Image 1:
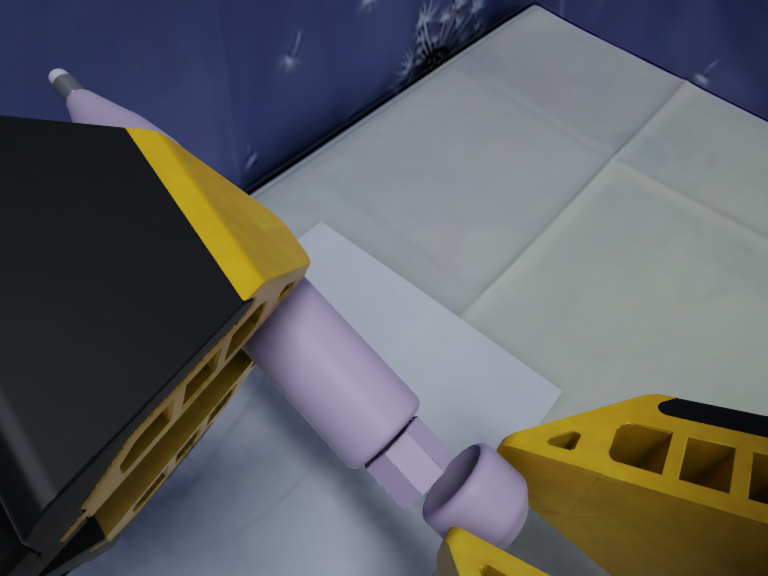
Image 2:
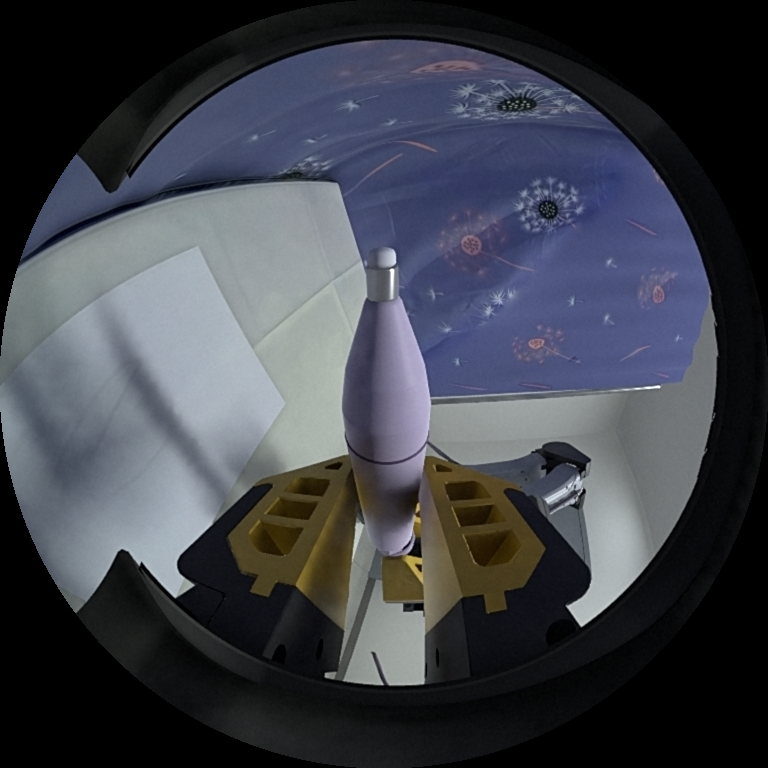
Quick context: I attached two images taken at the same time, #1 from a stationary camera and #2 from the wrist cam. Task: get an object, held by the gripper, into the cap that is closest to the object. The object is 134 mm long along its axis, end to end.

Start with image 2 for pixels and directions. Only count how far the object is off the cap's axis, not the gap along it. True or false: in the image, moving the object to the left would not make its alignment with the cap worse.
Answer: False

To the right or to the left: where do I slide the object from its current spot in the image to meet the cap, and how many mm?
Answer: To the right, 3 mm

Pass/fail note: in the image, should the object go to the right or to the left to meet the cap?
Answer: To the right

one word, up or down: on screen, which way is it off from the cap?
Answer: down

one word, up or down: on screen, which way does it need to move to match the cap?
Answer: up

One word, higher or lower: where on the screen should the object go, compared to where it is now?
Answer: higher

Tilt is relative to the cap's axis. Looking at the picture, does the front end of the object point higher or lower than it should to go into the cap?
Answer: lower
